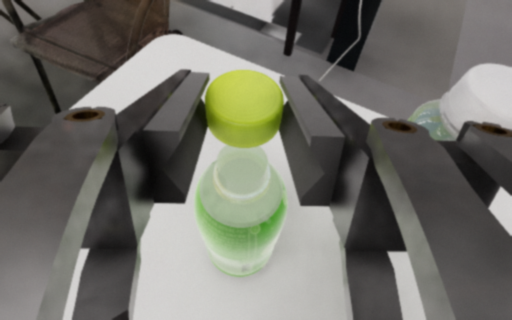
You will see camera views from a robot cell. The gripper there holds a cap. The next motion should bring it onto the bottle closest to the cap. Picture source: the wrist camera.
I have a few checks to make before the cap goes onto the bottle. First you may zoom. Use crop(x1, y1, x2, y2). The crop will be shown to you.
crop(170, 70, 310, 210)
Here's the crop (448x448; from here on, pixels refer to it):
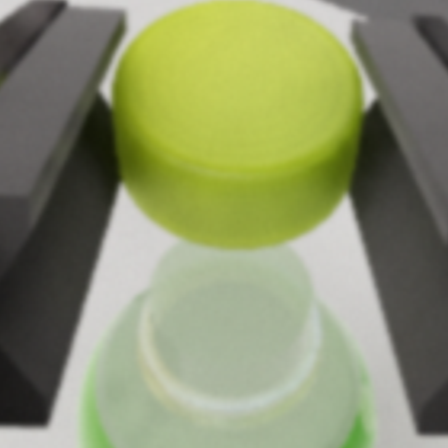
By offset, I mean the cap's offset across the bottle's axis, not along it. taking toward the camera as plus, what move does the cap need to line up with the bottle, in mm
+2.9 mm
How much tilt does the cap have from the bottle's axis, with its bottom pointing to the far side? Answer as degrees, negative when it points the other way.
0
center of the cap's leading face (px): (237, 152)
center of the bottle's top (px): (231, 291)
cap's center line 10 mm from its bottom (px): (238, 97)
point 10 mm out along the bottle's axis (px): (232, 256)
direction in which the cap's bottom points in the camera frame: [-0.06, 0.52, 0.85]
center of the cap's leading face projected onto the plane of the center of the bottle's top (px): (233, 276)
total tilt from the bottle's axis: 0°
